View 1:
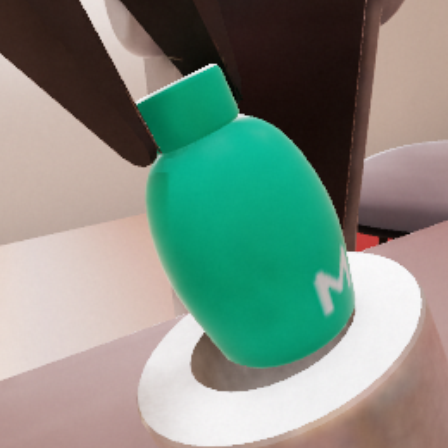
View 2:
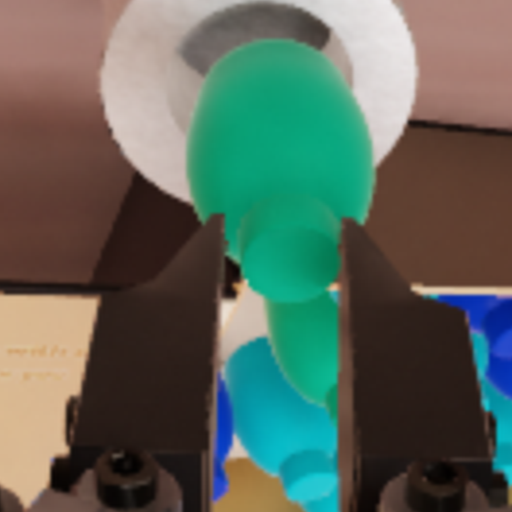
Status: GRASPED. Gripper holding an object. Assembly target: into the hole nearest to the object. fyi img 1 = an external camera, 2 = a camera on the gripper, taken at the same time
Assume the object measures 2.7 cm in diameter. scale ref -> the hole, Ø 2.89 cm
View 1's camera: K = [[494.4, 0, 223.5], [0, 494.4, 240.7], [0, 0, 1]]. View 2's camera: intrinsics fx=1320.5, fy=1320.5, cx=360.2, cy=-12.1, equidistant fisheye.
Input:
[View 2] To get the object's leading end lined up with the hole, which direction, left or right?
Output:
Left

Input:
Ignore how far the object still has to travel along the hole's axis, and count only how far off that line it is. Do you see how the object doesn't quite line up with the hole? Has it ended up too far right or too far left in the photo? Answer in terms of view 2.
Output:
It's ended up too far right.

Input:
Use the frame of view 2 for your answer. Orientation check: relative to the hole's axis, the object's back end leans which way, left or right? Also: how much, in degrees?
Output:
1.0° left

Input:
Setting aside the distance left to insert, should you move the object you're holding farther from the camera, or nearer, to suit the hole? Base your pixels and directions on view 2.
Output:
Nearer
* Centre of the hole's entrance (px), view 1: (269, 329)
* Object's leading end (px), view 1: (288, 322)
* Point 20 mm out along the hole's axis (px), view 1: (218, 223)
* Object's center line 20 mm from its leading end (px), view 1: (237, 216)
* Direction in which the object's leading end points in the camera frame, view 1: [0.42, 0.85, 0.32]
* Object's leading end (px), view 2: (273, 101)
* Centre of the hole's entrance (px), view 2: (259, 86)
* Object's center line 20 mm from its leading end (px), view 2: (281, 174)
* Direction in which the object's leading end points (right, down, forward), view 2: [-0.11, -0.44, 0.89]
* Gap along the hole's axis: 0.2 mm
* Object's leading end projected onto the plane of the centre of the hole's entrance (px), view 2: (273, 100)
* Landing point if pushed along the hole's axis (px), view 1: (288, 323)

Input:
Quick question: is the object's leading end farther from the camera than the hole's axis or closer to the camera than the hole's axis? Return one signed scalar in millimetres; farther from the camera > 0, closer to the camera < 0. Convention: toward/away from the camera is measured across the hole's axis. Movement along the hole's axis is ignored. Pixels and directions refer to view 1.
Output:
-1.0

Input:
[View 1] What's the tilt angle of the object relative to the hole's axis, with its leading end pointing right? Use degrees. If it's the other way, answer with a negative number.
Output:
0.6

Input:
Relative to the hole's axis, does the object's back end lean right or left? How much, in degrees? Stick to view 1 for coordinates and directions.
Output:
0.6° left
